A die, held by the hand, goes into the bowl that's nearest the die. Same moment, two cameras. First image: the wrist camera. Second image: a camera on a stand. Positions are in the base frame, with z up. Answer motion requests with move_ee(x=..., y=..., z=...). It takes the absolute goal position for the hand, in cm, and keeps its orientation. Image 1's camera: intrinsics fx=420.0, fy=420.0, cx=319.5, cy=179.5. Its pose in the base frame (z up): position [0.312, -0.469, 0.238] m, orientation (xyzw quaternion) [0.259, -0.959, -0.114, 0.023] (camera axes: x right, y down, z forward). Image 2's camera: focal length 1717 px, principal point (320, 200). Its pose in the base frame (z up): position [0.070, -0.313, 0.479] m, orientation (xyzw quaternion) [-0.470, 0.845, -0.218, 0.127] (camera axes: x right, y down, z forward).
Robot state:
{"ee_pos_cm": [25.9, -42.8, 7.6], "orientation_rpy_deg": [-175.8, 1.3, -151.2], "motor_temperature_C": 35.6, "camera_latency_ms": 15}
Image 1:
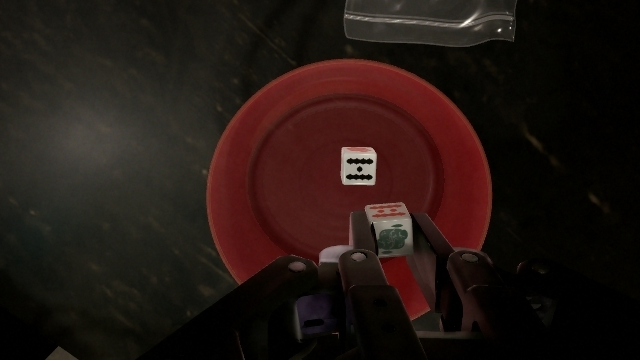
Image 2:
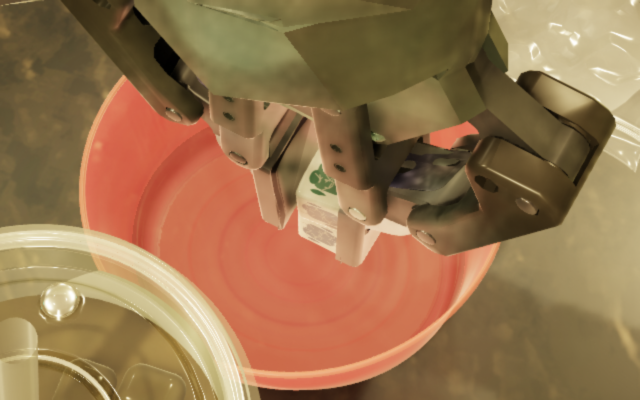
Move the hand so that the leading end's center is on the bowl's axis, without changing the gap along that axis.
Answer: move_ee(x=27.4, y=-42.4, z=7.6)
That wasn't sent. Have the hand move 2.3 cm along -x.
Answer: move_ee(x=23.6, y=-42.8, z=7.6)
